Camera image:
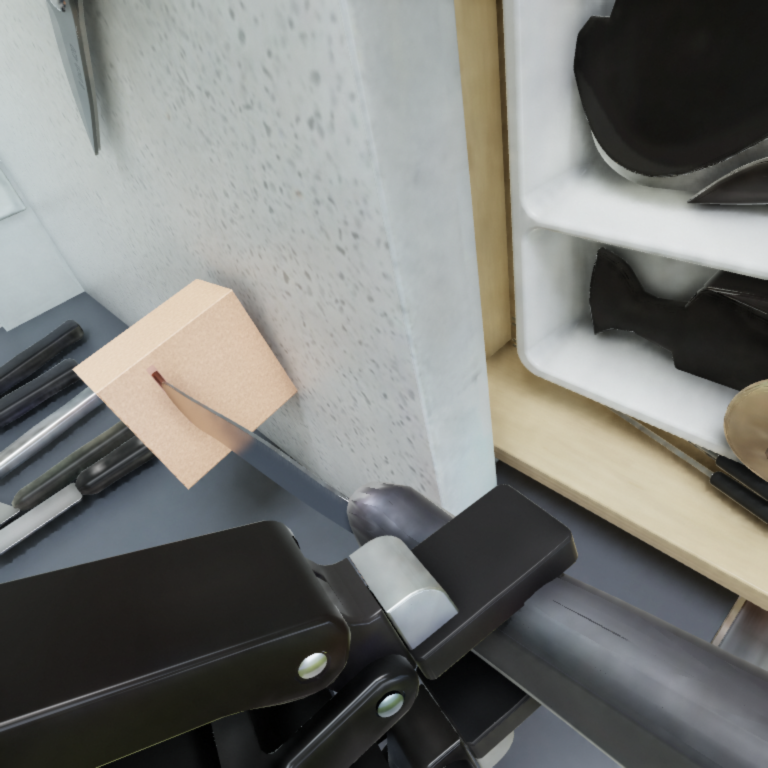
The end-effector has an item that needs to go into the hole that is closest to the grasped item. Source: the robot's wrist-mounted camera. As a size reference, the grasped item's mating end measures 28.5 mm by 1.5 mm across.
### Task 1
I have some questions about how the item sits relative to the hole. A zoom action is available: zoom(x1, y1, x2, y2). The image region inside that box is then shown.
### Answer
zoom(120, 340, 280, 500)
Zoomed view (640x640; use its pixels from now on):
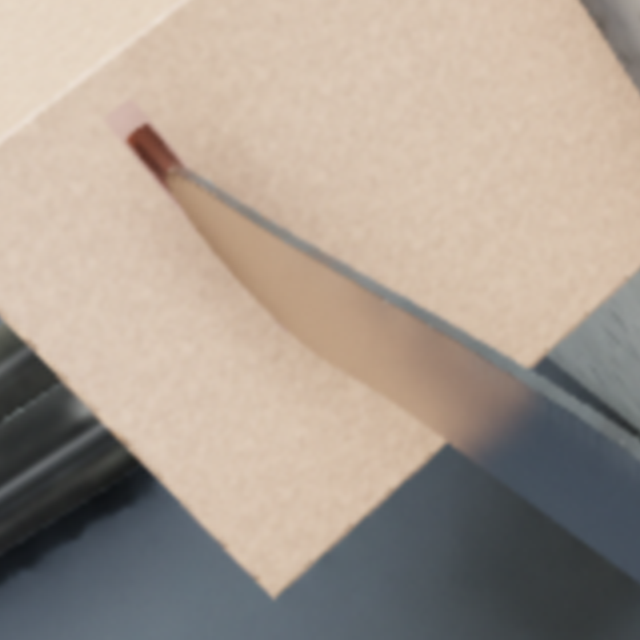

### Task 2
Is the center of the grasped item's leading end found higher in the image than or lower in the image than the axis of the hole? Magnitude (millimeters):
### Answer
lower, 1 mm

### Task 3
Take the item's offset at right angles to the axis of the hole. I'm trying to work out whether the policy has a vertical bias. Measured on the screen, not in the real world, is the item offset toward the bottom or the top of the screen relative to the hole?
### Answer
Bottom

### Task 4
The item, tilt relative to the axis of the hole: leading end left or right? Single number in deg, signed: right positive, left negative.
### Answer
1

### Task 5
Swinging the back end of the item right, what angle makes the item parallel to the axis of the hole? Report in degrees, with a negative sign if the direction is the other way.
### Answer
1

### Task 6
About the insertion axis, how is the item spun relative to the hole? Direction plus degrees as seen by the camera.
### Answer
CW 3°

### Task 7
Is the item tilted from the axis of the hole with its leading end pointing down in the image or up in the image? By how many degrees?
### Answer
down, 4°

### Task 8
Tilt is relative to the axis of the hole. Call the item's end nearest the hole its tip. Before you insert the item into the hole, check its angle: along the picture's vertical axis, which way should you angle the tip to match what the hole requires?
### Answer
Up
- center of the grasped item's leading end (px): (204, 232)
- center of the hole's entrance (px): (211, 221)
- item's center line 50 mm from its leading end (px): (365, 335)
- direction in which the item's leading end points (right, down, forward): [-0.63, -0.20, 0.75]
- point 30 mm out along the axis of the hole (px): (310, 294)
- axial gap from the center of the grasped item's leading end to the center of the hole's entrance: 0 mm
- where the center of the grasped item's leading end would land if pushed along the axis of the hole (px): (203, 231)
